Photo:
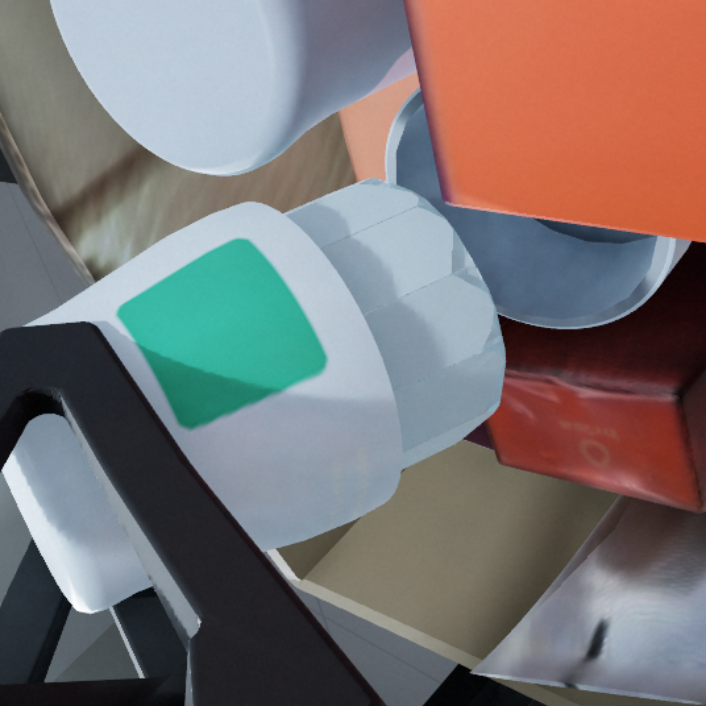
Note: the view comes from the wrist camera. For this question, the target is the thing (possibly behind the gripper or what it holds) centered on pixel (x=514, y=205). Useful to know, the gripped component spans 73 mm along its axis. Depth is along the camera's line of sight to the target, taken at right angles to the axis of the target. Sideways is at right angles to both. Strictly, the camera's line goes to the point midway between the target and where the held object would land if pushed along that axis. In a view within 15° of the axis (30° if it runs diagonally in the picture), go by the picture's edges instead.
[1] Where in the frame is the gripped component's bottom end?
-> [410, 307]
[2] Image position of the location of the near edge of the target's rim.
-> [603, 120]
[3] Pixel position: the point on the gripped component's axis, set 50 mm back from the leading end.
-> [146, 428]
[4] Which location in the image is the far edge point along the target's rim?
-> [445, 271]
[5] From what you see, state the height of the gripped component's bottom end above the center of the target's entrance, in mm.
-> 28 mm
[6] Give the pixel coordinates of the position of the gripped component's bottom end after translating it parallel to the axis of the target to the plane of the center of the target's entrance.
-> [506, 215]
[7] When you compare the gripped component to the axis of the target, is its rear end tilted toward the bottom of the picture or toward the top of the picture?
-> up
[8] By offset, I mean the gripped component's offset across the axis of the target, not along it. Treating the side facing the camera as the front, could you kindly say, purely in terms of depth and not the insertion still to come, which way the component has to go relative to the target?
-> Toward the front
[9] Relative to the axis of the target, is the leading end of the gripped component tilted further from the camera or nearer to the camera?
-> nearer
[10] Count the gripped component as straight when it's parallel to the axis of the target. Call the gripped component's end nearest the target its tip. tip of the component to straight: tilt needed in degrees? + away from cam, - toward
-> +8°
